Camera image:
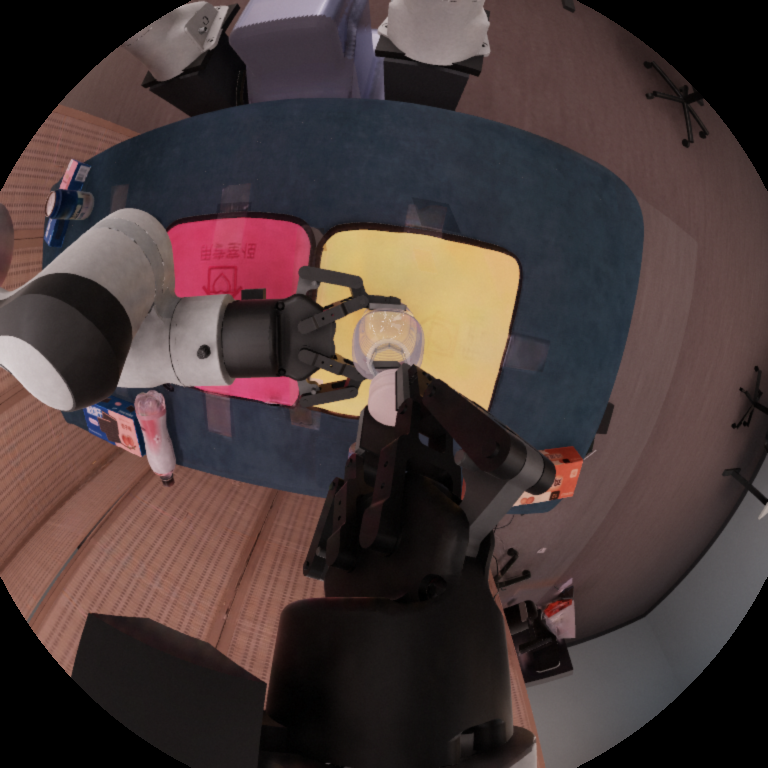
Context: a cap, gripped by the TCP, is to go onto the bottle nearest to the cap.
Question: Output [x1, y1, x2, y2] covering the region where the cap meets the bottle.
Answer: [350, 340, 450, 440]
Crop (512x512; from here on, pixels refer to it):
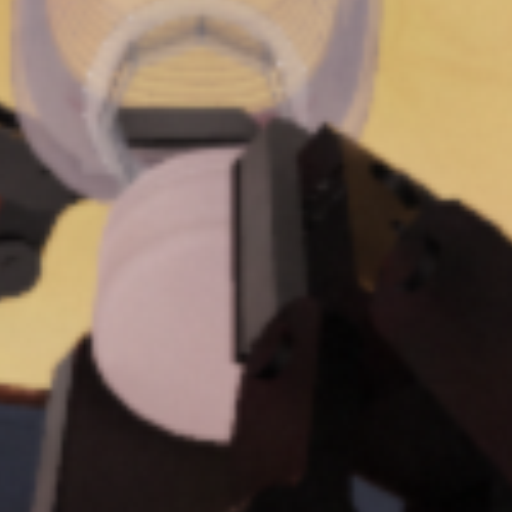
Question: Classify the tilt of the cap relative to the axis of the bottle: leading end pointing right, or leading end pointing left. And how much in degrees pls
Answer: 2° right
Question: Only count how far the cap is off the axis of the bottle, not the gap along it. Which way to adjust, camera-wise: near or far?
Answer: Near.
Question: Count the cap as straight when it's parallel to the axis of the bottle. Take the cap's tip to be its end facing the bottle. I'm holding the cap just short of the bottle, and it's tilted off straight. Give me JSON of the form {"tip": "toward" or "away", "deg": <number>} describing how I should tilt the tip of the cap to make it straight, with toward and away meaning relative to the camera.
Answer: {"tip": "away", "deg": 16}
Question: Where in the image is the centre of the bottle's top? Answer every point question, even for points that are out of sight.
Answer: (197, 134)
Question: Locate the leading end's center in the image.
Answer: (230, 256)
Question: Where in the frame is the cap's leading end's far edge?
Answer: (233, 355)
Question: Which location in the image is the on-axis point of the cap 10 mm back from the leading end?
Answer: (229, 308)
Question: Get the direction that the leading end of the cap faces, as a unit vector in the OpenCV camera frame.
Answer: [0.04, -0.58, 0.81]
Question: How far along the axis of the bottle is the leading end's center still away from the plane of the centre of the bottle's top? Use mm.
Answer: 18.2 mm
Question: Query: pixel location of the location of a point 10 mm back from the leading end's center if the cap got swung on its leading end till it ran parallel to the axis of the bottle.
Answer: (231, 288)
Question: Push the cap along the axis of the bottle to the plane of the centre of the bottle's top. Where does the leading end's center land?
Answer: (227, 207)
